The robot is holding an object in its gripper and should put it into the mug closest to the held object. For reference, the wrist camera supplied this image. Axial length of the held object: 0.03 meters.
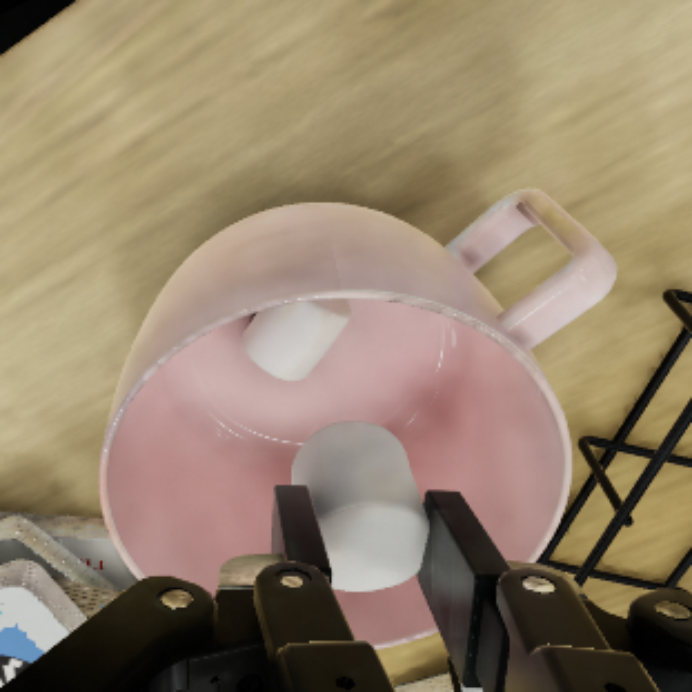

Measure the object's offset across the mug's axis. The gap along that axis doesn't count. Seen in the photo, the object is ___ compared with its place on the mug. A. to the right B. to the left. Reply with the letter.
A

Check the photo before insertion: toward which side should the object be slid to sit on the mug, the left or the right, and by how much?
The left, 5.1 mm

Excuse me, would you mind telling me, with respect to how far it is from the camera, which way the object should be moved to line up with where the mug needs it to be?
Farther from the camera

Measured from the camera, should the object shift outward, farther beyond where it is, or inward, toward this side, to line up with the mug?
Outward

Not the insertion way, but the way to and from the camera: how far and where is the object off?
21.9 mm too close to the camera
